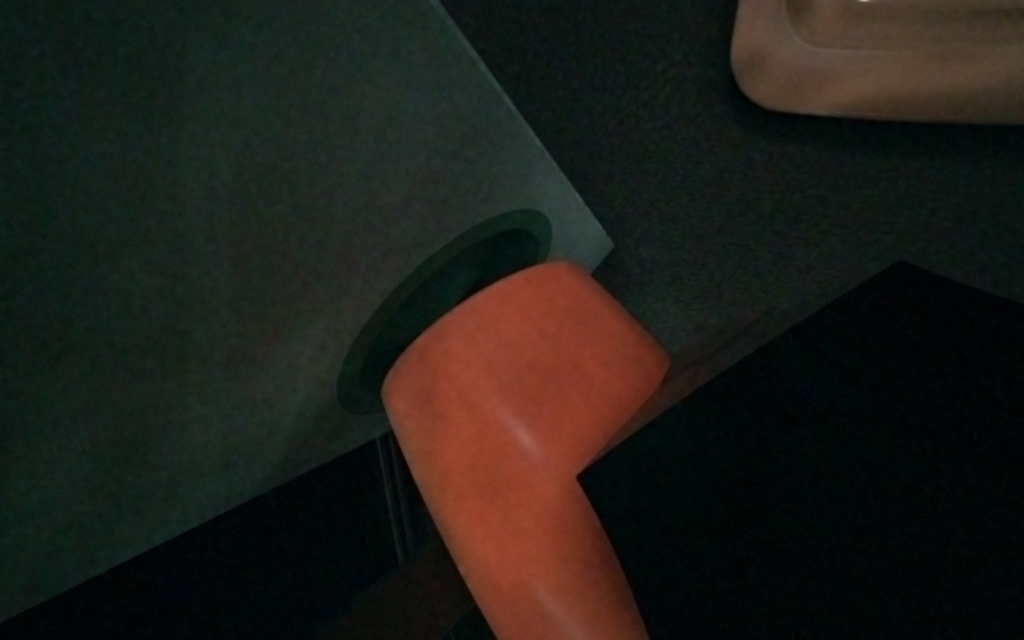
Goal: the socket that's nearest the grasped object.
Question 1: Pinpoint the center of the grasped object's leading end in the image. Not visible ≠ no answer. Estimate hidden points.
(489,339)
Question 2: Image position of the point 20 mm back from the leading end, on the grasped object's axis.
(564,450)
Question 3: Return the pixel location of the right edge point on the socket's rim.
(539,246)
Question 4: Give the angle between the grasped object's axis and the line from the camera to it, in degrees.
72 degrees
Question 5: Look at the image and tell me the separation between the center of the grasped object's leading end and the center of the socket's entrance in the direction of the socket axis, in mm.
8 mm
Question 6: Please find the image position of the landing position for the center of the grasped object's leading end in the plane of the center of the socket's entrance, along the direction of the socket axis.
(455,305)
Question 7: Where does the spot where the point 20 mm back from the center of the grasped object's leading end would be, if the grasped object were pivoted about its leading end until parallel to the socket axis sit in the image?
(583,433)
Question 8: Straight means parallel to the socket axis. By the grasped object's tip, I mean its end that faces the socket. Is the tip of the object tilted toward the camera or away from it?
away
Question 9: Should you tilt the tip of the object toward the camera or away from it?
toward
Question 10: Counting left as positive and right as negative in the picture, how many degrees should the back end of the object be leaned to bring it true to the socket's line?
-10°
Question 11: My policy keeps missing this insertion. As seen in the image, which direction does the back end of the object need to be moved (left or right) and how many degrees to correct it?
Right, 10 degrees
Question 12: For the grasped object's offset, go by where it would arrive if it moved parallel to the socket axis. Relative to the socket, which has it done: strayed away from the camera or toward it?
toward
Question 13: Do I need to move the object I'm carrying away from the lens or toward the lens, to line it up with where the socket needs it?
I need to move it away from the lens.
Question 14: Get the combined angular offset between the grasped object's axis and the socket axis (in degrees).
10 degrees
